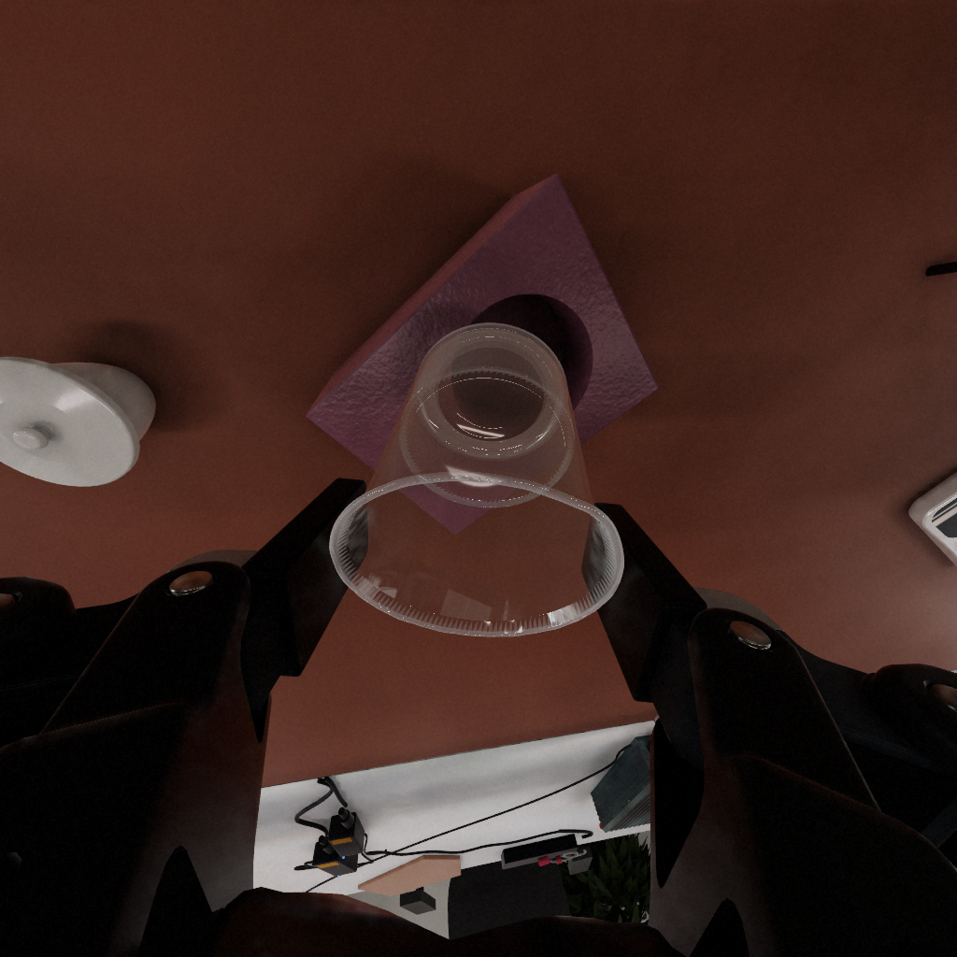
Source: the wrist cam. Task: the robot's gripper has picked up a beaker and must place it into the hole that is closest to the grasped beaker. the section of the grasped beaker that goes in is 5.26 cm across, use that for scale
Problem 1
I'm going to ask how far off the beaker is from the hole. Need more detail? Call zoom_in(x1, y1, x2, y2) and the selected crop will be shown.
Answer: zoom_in(340, 140, 850, 650)
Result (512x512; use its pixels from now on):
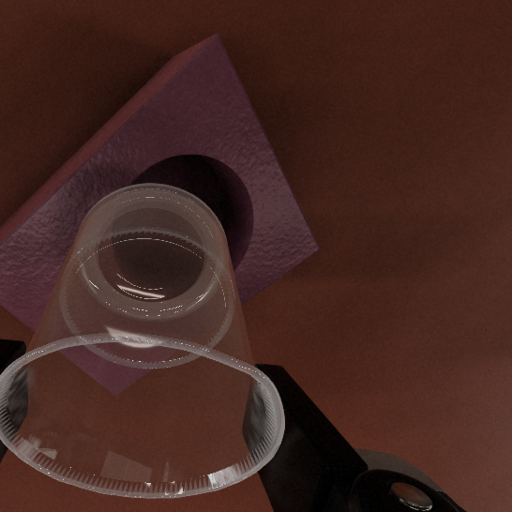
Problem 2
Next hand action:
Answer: Tilt the beaker's rear end 13° right and 10° up in the image, pivoting on its leading end. Move the beaker 14 mm right and 5 mm up in the image. Then slide it straight in.
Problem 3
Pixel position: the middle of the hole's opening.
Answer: [183, 235]
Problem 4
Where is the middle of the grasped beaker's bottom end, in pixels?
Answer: [151, 257]
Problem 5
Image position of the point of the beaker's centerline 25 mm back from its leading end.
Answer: [146, 300]
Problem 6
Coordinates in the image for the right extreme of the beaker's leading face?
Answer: [224, 262]
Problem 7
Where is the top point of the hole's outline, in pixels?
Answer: [189, 153]
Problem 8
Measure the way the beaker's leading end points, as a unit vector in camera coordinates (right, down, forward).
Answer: [0.07, -0.69, 0.72]
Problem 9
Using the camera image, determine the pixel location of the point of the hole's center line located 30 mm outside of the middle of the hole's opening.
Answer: [209, 265]
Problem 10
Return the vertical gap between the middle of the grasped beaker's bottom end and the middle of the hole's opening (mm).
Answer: 8
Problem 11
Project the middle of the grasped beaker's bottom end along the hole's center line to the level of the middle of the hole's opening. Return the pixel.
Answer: [147, 249]
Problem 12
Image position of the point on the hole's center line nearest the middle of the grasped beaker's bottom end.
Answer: [189, 242]
